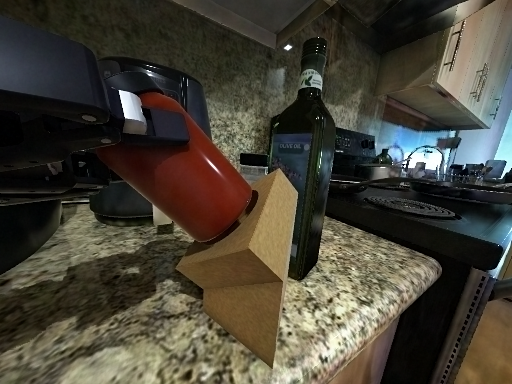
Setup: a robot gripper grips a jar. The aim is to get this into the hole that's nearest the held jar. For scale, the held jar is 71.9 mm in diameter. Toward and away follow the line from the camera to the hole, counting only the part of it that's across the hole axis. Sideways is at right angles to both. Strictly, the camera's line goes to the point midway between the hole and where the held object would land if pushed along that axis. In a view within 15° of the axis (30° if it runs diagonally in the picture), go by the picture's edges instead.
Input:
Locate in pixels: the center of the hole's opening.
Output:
[230, 214]

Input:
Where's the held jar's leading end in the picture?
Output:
[225, 213]

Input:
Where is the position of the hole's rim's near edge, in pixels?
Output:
[240, 224]

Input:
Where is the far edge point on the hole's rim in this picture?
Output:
[223, 208]

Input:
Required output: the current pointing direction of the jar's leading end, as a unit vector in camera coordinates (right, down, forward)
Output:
[0.61, 0.71, 0.34]

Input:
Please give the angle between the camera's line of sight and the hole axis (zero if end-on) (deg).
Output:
71.3

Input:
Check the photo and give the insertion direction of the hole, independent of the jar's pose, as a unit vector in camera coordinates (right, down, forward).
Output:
[0.62, 0.72, 0.32]

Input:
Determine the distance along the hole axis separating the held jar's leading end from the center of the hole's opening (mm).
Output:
5.7

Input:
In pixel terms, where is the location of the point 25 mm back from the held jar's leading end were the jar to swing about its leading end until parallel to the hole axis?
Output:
[207, 195]

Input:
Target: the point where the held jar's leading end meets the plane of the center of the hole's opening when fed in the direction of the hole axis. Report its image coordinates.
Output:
[229, 217]

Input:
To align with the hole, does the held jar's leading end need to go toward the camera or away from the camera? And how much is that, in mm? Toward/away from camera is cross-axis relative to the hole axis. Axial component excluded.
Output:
Hard to tell from this view: somewhere between 5.0 mm toward and 8.0 mm away. A closer look or another angle would help.

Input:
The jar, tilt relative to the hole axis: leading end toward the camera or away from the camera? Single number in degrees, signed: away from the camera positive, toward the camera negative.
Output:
+0.9

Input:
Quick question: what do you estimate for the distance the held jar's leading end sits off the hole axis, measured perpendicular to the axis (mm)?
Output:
4.8
